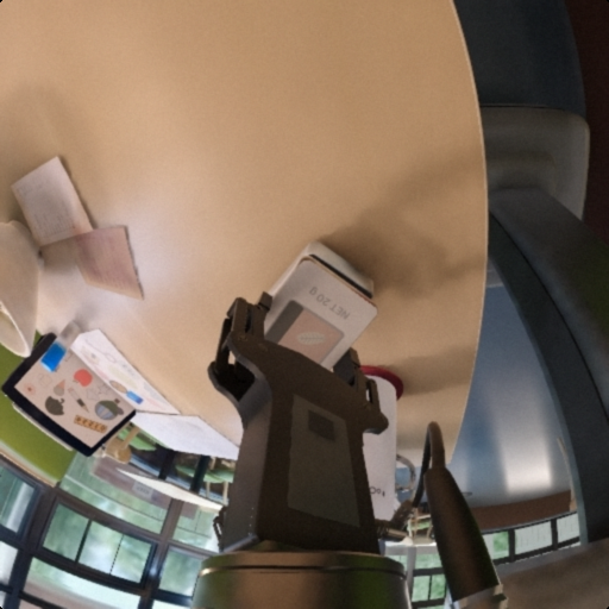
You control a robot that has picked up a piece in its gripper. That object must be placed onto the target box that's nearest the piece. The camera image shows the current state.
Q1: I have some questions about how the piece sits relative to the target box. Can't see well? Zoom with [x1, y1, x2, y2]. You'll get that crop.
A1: [190, 190, 430, 430]
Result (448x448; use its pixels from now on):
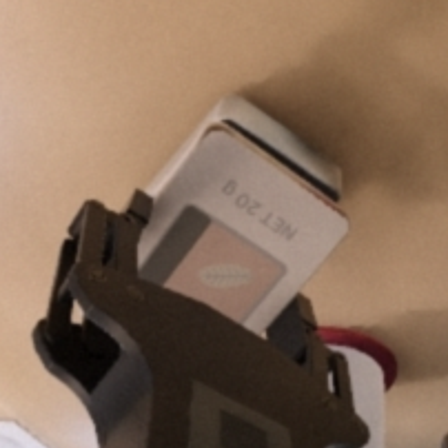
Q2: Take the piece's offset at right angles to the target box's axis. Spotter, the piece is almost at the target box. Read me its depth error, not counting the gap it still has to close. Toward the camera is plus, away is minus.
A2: +6.2 mm
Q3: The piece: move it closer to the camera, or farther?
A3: Farther
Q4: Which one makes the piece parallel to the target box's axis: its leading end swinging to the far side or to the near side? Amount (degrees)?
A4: 24° to the near side
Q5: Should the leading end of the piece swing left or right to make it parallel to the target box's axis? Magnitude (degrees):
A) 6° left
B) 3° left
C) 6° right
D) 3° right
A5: C
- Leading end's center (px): (210, 261)
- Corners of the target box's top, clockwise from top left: (222, 110), (348, 197), (218, 302), (111, 242)
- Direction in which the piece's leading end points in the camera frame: [-0.02, -0.35, 0.94]
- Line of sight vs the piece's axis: 25°
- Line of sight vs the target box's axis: 44°
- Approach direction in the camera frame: [0.16, -0.67, 0.73]
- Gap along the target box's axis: 28.0 mm
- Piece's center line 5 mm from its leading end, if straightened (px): (208, 271)
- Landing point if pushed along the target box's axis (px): (222, 210)
